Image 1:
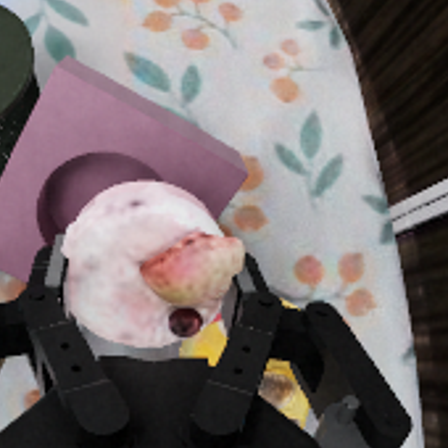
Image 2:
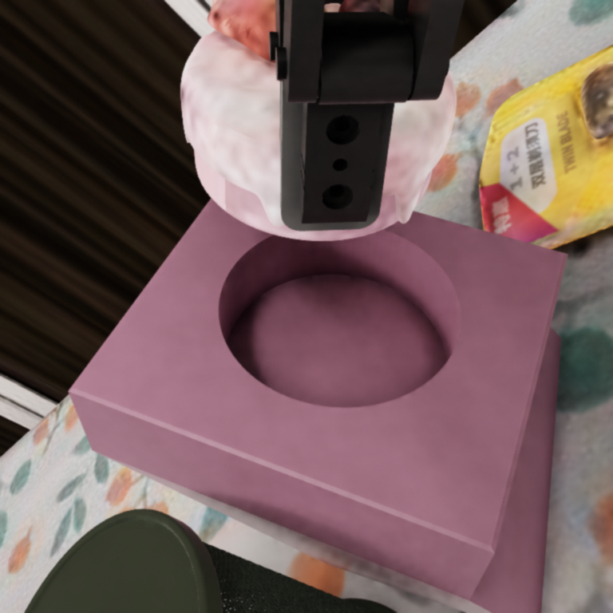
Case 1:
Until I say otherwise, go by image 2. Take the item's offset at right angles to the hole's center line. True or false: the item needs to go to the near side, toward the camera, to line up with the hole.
True
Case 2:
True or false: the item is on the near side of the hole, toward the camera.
False
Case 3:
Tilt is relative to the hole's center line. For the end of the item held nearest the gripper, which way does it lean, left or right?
right
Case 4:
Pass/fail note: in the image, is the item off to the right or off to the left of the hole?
Off to the left
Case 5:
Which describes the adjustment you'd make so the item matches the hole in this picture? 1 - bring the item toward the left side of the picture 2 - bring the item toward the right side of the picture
2
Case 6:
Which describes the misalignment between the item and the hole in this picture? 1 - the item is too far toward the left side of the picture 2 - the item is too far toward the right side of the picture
1
